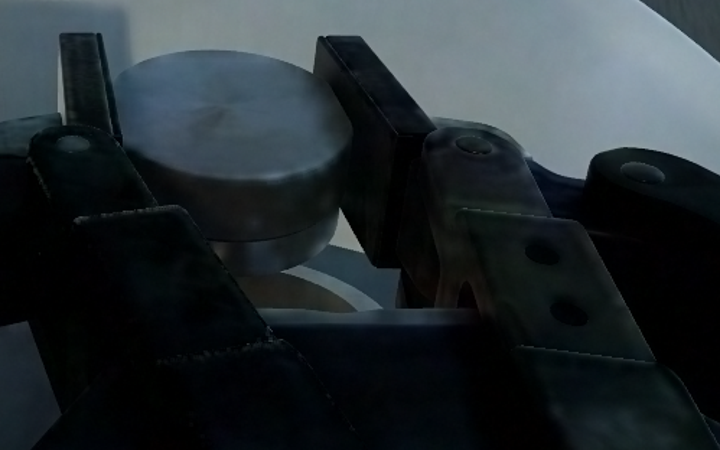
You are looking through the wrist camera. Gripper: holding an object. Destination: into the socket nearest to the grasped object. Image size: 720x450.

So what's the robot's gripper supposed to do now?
Tilt the object's rear end 14° away from the camera, pivoting on its leading end. Shift the object 5.7 mm right and 3.4 mm away from the camera. Then slide it straight in.
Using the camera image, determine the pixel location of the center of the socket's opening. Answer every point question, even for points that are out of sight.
(245, 317)
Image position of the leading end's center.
(218, 199)
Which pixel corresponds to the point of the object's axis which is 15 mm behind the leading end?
(223, 121)
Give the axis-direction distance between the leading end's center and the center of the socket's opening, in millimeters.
22.0 mm
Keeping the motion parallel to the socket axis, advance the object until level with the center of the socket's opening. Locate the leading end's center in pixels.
(210, 323)
